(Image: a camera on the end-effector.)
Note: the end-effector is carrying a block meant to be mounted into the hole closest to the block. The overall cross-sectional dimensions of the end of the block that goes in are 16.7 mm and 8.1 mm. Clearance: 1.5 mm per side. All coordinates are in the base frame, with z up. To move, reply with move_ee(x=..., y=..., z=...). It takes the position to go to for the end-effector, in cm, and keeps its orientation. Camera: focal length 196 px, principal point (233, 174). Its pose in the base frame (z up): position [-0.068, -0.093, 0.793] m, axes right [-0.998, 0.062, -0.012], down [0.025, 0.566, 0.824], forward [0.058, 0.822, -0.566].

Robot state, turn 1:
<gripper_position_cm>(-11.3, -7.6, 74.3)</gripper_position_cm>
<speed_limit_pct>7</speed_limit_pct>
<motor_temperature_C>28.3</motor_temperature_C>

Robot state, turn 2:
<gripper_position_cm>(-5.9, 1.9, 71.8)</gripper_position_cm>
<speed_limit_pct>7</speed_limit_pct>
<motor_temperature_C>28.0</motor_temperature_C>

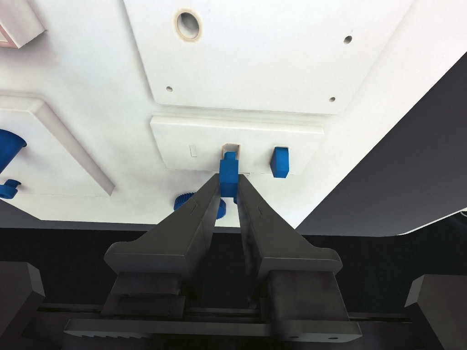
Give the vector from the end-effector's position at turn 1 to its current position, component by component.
(5.4, 9.5, -2.5)

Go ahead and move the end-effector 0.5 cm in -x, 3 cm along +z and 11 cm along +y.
move_ee(x=-6.4, y=12.9, z=74.8)
